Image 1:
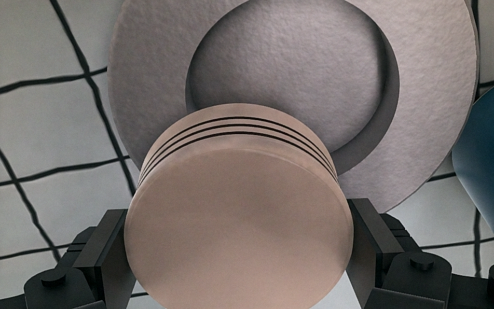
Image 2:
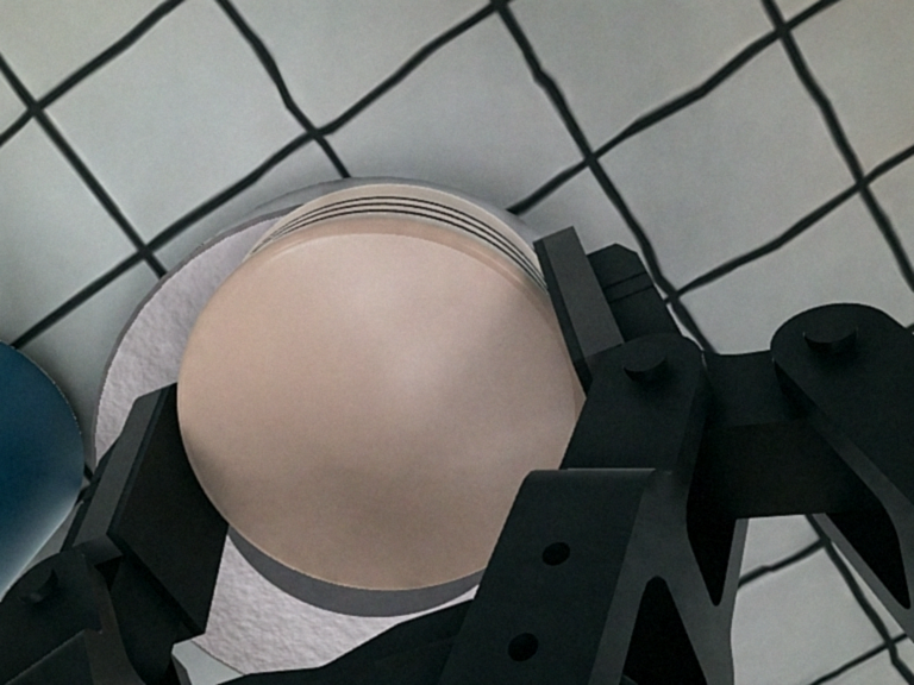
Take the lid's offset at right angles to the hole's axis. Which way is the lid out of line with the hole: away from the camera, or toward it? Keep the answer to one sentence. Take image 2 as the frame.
It is out of line toward the camera.
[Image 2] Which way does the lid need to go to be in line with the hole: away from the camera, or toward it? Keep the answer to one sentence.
It needs to go away from the camera.
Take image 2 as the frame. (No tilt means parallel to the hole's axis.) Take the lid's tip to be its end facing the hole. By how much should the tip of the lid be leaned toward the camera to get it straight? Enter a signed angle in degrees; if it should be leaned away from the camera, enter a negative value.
-3°
